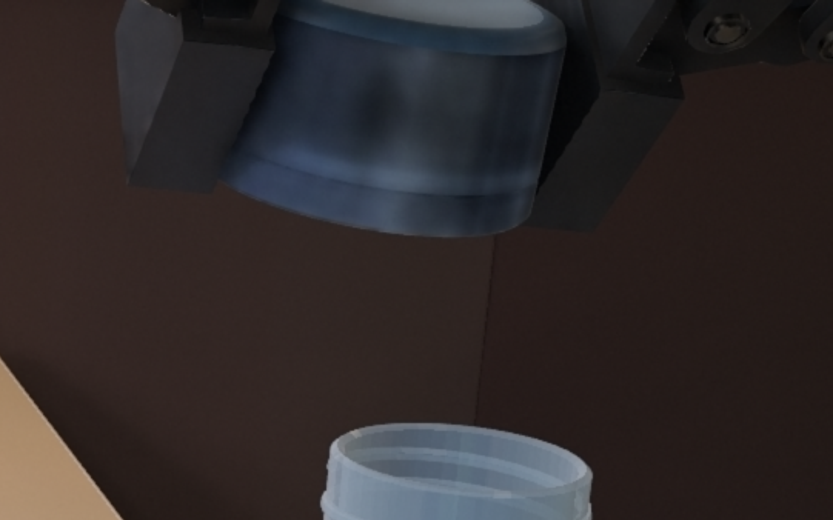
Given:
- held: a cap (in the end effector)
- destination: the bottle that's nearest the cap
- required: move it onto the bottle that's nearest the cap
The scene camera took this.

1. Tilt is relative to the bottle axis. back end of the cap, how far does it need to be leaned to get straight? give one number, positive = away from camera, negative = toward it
+7°

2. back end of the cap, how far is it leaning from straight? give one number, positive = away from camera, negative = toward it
-7°

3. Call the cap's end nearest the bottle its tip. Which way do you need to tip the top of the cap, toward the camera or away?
away

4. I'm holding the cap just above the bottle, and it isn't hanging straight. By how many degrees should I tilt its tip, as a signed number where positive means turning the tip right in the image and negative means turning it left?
6°

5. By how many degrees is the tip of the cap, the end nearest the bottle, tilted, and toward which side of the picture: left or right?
6° to the left

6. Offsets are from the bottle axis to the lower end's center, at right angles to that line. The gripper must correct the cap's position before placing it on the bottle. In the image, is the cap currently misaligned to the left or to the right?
To the left

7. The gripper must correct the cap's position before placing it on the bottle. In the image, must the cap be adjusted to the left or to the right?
To the right

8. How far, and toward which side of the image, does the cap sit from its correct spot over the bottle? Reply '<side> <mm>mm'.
left 11.6mm
